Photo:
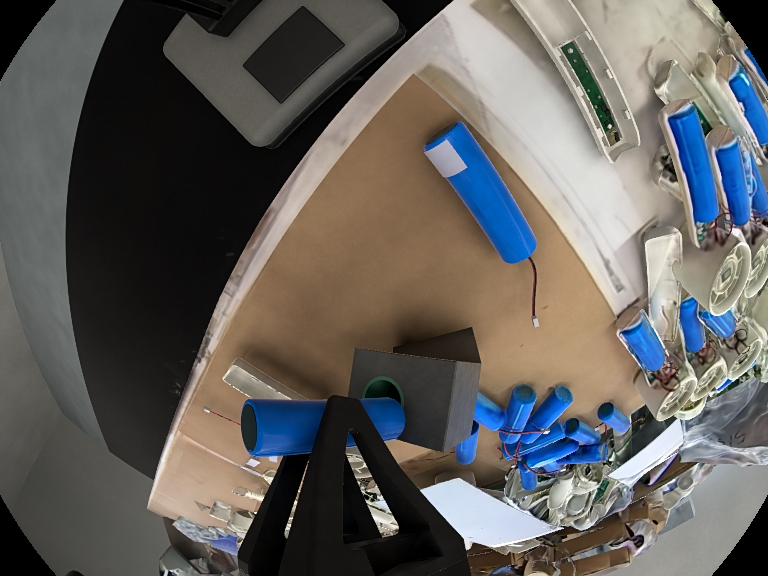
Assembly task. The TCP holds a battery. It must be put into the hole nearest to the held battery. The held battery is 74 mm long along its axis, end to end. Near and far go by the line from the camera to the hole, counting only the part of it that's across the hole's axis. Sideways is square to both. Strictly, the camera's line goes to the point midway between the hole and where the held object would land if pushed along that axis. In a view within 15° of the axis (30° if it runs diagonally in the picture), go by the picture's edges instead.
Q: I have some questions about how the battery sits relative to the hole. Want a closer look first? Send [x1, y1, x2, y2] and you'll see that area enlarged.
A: [300, 320, 510, 530]
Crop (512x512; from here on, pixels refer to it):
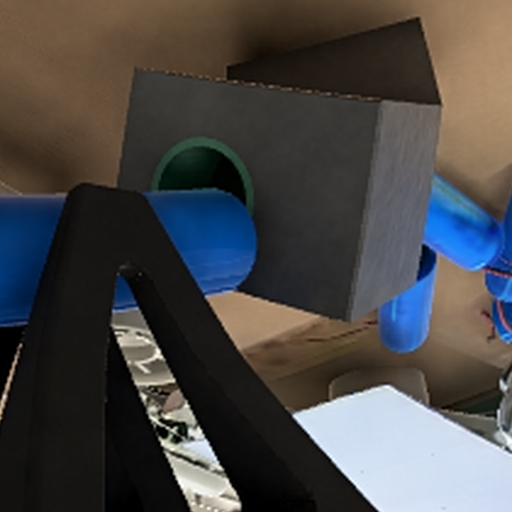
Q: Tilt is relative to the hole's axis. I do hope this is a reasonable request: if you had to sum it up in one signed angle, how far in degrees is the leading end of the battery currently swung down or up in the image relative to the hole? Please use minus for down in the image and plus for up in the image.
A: -2°
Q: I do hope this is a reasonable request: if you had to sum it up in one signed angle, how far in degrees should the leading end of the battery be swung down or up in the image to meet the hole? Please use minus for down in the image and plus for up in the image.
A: +2°
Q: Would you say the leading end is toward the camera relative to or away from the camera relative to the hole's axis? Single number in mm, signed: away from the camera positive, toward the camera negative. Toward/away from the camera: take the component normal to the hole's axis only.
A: -4.9
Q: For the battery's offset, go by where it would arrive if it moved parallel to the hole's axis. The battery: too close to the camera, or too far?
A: Too close
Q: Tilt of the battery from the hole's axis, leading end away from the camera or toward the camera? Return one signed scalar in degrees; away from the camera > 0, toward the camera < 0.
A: -11
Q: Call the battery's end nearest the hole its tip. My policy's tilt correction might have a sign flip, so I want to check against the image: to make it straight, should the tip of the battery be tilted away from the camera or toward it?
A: The tip should be tilted away from the camera.
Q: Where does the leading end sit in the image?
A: (220,240)
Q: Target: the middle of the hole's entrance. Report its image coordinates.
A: (200,199)
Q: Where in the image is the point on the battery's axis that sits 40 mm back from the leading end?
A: (59,257)
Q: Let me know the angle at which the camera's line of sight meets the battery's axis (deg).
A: 45°
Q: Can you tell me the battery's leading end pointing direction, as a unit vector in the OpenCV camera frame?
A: [0.72, 0.21, 0.67]
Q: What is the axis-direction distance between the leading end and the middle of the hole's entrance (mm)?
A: 1.8 mm
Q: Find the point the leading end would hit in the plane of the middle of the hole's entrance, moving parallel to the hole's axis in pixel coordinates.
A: (225,239)
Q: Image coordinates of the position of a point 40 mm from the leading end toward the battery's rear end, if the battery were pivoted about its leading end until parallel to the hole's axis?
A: (89,262)
